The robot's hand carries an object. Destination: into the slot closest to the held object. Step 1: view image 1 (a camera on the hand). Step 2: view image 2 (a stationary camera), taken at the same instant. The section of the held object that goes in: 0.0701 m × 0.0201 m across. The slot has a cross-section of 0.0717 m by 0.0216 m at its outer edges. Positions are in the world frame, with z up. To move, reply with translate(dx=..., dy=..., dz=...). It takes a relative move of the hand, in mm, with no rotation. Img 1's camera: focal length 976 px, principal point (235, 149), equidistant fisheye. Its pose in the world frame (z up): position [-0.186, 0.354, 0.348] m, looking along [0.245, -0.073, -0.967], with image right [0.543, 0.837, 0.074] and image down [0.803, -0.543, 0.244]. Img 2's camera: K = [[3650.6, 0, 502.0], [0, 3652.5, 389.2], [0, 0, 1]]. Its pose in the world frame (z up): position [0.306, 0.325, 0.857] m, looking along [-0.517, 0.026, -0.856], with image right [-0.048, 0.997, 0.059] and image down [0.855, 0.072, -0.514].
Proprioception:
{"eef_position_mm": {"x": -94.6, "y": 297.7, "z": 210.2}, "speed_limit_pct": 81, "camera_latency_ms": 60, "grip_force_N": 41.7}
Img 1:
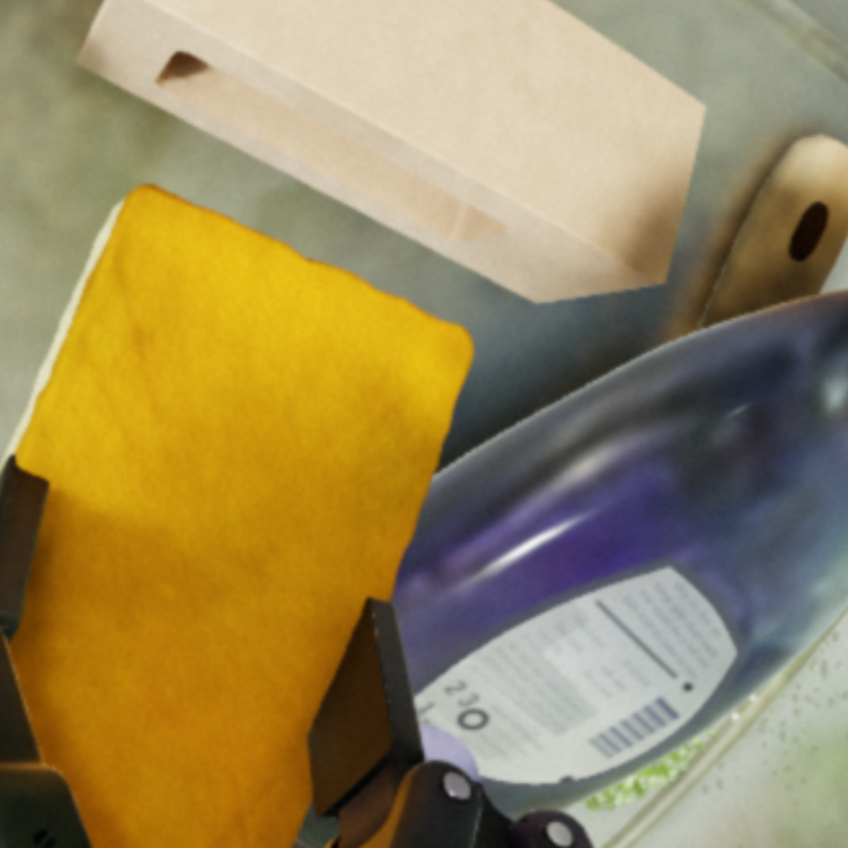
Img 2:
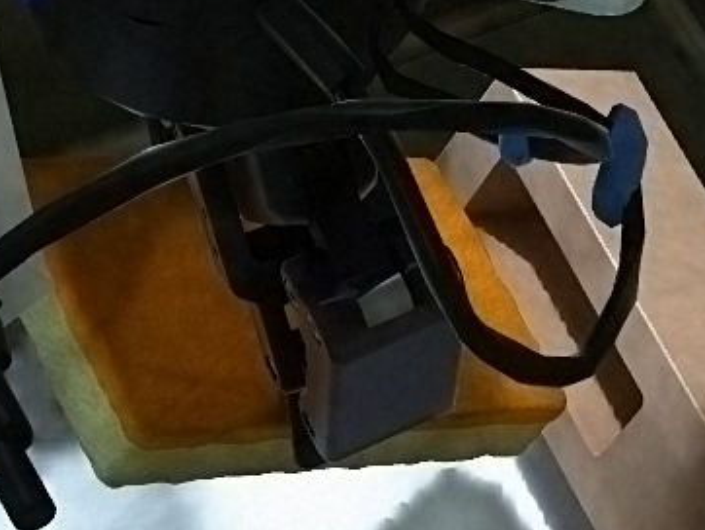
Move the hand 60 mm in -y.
translate(dx=0.0, dy=-60.0, dz=0.0)
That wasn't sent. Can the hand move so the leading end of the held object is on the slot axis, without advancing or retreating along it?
translate(dx=-0.9, dy=-2.0, dz=-2.4)
